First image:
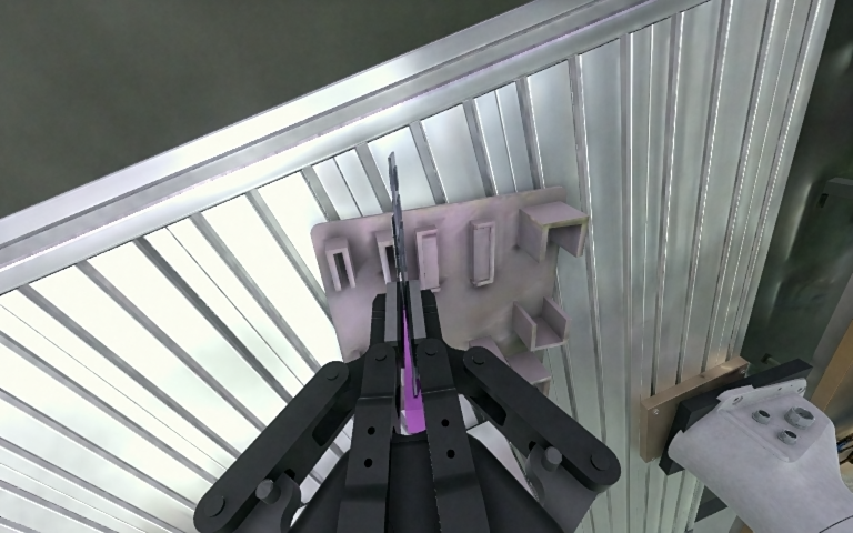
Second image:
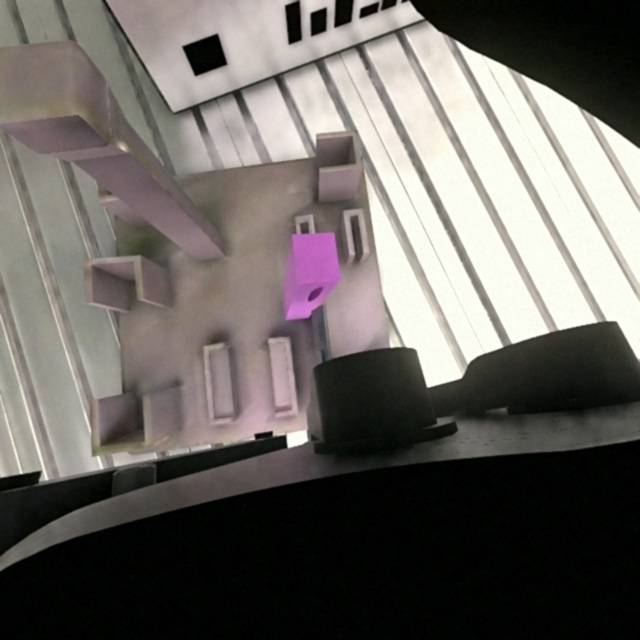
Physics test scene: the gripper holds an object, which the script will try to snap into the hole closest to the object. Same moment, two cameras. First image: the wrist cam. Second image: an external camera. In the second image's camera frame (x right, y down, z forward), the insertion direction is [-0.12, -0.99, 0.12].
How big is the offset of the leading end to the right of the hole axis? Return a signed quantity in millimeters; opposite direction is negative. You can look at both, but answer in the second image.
1
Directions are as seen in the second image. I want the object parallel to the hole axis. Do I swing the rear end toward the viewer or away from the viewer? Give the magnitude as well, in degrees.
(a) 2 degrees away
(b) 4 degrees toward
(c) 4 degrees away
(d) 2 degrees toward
b
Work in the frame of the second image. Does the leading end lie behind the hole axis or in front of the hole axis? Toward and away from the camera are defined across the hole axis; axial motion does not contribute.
in front
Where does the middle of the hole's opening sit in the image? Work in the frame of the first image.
(415, 377)
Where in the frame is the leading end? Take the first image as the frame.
(415, 377)
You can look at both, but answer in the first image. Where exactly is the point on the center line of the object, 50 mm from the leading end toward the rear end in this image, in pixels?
(408, 309)
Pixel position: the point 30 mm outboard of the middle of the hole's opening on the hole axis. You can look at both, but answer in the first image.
(411, 343)
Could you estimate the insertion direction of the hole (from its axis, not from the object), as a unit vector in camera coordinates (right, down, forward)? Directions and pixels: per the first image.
[0.07, 0.87, 0.49]
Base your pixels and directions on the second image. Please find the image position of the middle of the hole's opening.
(314, 295)
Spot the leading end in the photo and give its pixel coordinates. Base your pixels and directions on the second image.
(317, 307)
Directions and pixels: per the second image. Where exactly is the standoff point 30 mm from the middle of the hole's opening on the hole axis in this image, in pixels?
(321, 355)
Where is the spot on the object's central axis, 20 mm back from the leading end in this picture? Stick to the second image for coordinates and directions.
(322, 350)
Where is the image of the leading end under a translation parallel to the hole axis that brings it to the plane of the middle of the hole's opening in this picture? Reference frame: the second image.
(315, 292)
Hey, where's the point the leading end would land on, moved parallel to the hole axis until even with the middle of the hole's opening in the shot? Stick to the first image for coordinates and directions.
(416, 385)
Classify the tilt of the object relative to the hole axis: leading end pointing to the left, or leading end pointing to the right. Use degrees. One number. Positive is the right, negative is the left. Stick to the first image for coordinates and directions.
0
